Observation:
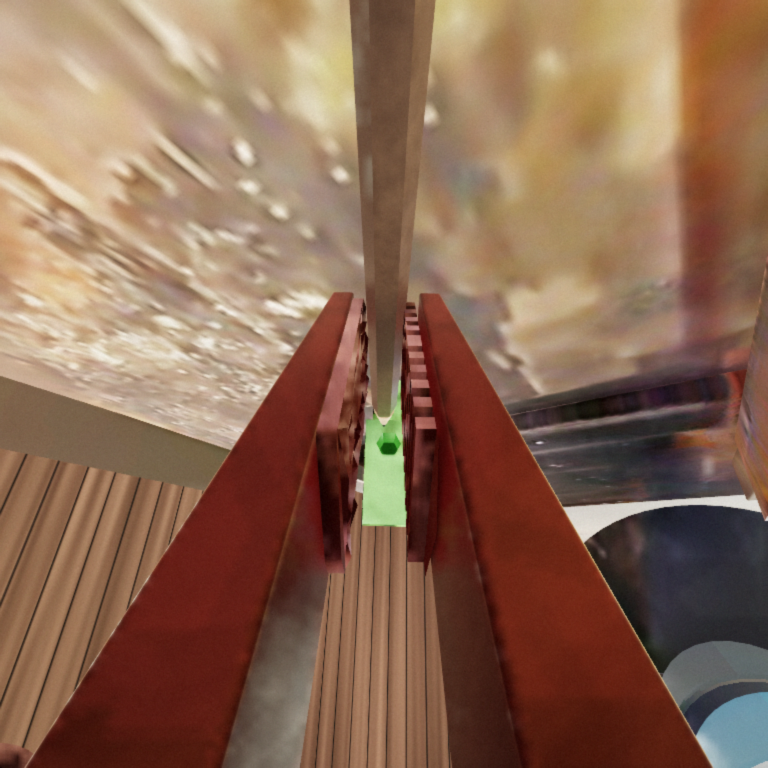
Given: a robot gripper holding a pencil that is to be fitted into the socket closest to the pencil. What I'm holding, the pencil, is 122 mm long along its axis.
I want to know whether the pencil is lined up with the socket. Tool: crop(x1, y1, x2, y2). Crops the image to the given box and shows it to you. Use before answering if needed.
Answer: crop(340, 390, 440, 490)
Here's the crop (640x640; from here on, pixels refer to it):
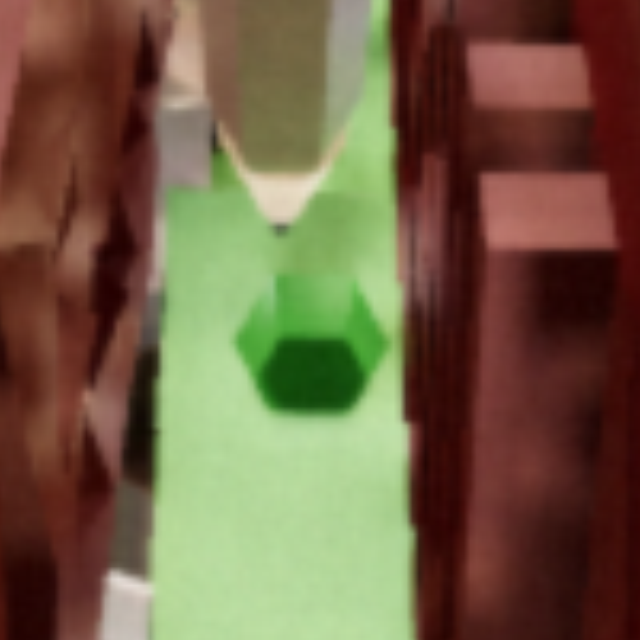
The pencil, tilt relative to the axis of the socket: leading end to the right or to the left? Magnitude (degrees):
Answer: left, 1 deg
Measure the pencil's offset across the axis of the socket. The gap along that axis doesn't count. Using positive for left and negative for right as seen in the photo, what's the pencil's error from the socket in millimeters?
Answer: +2 mm
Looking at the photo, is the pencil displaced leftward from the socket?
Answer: Yes
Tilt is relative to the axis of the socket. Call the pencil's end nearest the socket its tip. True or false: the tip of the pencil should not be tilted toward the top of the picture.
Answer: False
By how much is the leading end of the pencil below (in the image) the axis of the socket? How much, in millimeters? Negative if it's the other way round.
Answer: -6
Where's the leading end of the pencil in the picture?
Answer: x=280, y=230
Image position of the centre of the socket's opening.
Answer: x=311, y=343
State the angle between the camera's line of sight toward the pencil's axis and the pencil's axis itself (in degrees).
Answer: 19 deg
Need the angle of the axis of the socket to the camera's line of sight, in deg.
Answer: 7 deg
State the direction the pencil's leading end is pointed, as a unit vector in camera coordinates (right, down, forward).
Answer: [-0.01, 0.42, 0.91]
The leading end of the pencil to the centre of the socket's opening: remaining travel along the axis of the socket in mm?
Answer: Unclear from nearly end-on: about 0 to 7 mm. A side view would settle it.
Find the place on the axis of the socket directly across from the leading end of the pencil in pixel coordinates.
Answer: x=311, y=341
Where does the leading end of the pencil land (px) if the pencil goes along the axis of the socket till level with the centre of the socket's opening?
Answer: x=280, y=232
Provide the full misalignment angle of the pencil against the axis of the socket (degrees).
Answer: 10 deg
